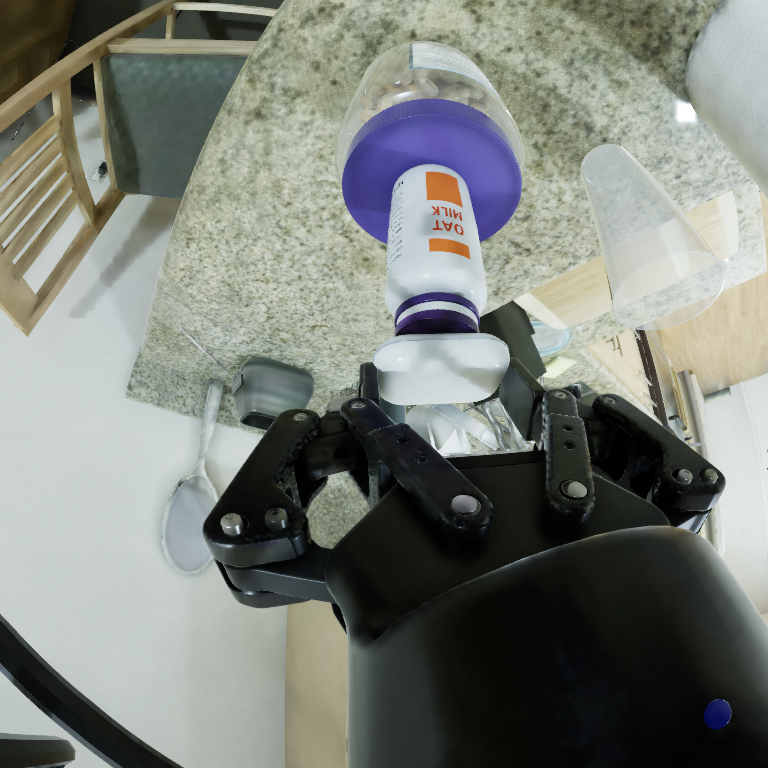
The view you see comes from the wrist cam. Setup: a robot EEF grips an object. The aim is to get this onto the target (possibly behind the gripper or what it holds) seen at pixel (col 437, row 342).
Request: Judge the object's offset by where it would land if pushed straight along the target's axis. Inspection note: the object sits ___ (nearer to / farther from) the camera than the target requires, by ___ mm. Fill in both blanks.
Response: Farther from, 5 mm

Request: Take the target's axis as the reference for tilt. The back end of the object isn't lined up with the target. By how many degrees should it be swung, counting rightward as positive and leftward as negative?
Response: -5°

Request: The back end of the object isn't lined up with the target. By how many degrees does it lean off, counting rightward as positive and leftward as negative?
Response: +5°

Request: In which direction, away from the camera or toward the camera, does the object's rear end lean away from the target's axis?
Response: Toward

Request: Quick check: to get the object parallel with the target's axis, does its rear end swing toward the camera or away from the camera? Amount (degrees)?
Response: 4° away
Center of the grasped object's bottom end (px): (438, 353)
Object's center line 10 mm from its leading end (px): (440, 372)
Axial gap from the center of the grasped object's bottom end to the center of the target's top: 3 mm
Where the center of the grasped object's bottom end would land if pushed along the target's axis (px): (438, 348)
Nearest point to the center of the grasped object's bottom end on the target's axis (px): (437, 348)
